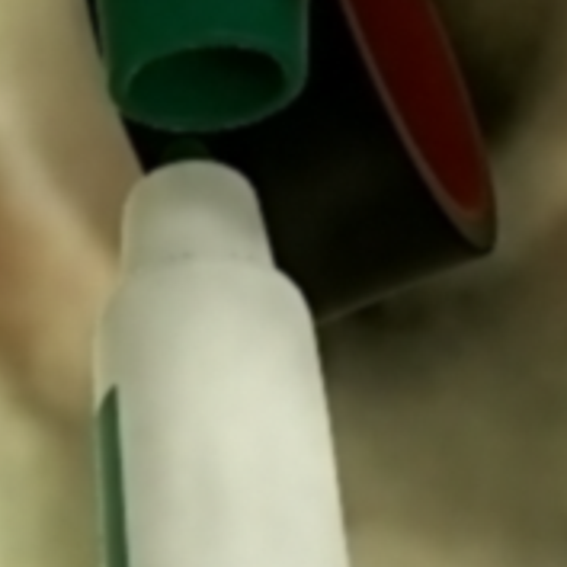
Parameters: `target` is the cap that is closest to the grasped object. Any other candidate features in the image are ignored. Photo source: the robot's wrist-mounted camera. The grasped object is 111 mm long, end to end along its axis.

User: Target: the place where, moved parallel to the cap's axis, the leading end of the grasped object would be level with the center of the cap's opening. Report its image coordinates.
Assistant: (183, 110)

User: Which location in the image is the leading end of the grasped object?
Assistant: (184, 149)

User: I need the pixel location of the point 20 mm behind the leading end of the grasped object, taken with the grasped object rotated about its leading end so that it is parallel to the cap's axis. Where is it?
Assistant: (188, 364)

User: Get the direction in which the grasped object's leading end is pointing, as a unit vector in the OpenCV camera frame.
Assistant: [0.04, -0.76, 0.64]

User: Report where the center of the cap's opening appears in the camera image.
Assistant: (206, 86)

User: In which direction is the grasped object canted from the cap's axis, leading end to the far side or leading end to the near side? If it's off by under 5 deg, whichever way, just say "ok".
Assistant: far side

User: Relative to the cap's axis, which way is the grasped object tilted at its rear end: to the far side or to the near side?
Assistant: near side

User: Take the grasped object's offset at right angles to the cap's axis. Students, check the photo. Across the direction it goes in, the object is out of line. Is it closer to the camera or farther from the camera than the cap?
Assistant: Farther

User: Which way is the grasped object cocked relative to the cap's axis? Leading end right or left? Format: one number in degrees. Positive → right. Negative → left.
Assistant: -3

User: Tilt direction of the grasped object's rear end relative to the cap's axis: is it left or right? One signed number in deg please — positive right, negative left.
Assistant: 3

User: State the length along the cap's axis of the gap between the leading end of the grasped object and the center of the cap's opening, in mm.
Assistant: 3.8

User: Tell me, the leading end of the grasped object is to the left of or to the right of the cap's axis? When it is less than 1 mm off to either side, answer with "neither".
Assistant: left

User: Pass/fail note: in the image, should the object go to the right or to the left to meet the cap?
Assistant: To the right
